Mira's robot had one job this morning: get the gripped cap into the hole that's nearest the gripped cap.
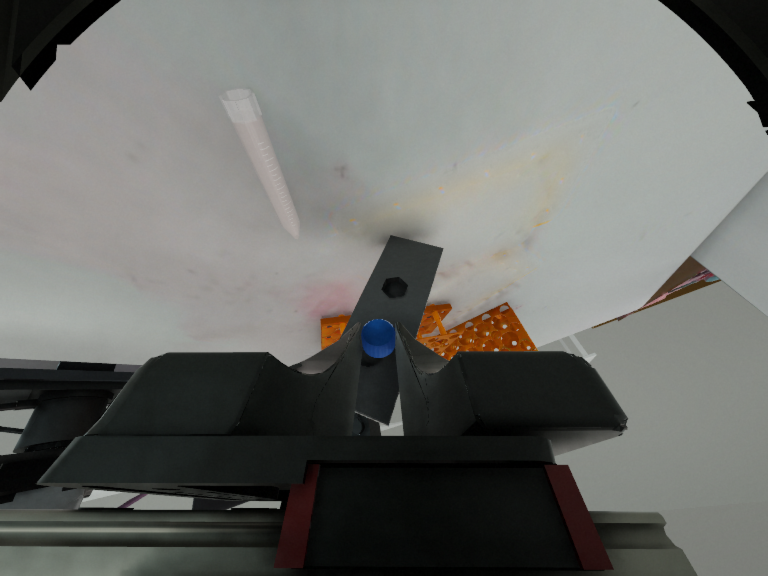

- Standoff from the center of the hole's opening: 24.3 mm
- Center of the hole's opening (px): (368, 350)
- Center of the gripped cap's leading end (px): (378, 342)
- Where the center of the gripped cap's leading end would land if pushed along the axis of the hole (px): (380, 353)
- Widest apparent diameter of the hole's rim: 33 px
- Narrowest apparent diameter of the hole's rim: 31 px
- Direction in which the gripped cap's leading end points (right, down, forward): [0.03, 0.67, 0.74]
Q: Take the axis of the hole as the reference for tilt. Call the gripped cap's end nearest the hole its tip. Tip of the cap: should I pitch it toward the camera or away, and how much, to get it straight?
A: Away, 9°
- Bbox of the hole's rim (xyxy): [352, 335, 384, 366]
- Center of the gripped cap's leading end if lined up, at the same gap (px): (366, 338)
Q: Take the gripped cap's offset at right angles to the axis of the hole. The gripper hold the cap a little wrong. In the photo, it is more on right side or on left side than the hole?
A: Right side
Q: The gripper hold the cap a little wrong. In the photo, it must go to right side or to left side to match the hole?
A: Left side
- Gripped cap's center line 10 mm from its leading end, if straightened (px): (378, 336)
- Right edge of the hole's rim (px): (384, 347)
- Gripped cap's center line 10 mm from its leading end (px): (378, 334)
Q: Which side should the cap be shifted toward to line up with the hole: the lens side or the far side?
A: the far side
